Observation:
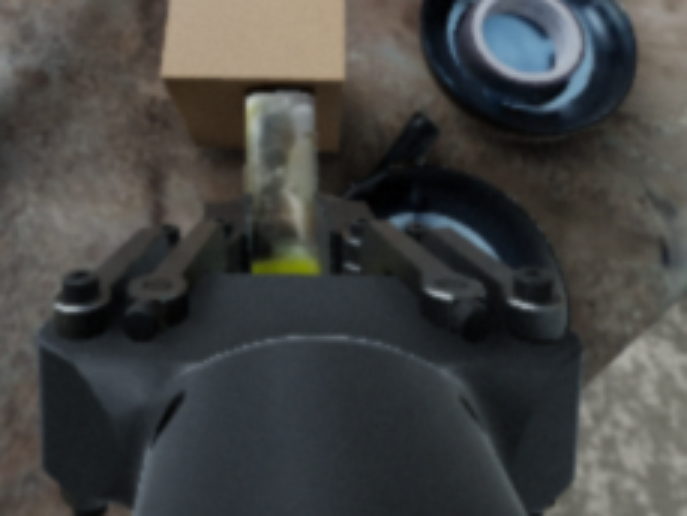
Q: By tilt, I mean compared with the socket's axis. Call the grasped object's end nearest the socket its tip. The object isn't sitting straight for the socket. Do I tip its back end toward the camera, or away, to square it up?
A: Away
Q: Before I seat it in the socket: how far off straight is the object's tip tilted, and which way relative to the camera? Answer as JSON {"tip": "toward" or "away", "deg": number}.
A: {"tip": "away", "deg": 7}
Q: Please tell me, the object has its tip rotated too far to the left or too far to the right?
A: Too far to the left.
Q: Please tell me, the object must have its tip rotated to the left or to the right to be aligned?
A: To the right.
